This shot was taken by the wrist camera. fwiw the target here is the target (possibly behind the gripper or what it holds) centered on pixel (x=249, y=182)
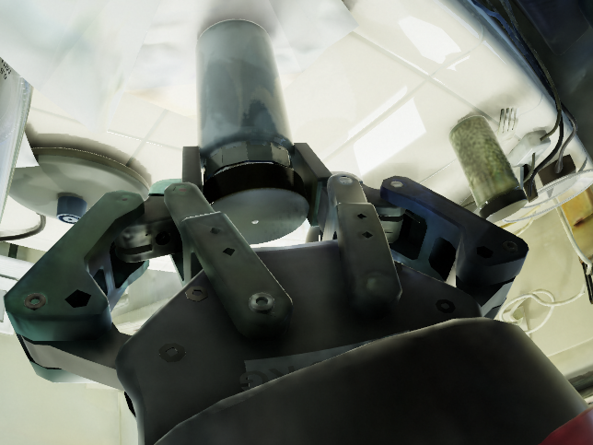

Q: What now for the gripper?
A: Tilt the held cap's back end 8 degrees away from the camera, pivoting on its leading end. Then guide it straight on.
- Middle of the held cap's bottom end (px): [251, 195]
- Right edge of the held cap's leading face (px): [304, 187]
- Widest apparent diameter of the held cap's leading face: 108 px
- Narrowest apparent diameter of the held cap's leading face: 58 px
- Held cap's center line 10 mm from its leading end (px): [254, 216]
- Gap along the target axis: 6 mm
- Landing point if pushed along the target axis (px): [249, 182]
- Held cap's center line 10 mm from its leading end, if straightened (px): [253, 218]
